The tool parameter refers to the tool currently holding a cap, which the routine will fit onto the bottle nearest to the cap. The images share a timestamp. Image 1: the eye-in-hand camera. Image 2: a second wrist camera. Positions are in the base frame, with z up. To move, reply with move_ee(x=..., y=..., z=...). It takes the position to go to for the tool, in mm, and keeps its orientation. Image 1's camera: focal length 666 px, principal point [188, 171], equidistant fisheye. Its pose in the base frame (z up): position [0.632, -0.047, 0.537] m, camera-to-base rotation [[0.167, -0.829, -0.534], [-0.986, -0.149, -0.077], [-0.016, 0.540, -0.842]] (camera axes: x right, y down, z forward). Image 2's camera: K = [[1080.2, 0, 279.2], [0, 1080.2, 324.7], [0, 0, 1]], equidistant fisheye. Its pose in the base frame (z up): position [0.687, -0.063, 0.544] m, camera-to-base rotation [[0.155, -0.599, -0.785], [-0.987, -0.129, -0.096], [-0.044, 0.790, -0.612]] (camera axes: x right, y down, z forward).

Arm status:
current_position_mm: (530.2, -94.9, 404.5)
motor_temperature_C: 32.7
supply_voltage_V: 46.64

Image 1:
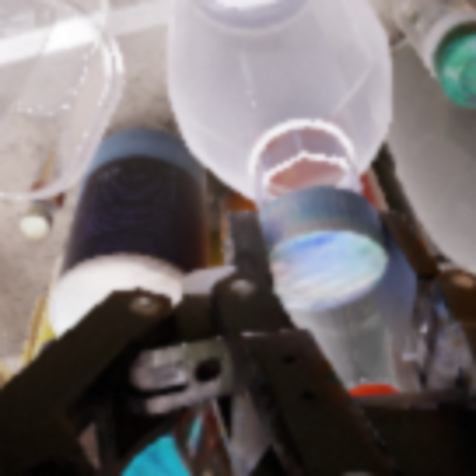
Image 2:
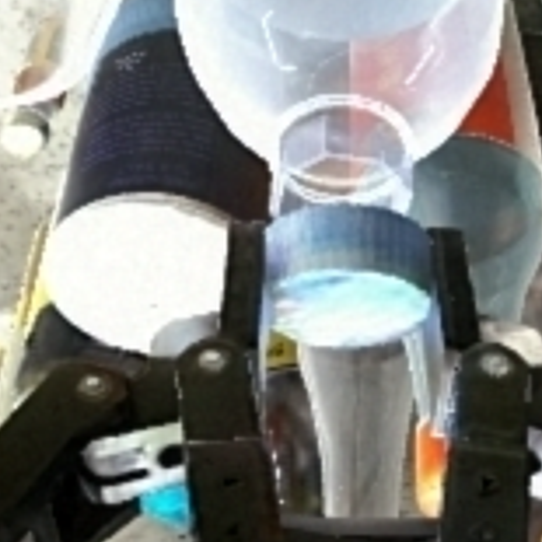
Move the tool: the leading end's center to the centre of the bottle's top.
move_ee(x=535.7, y=-92.8, z=398.5)
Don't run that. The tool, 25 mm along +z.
move_ee(x=530.2, y=-94.9, z=429.5)
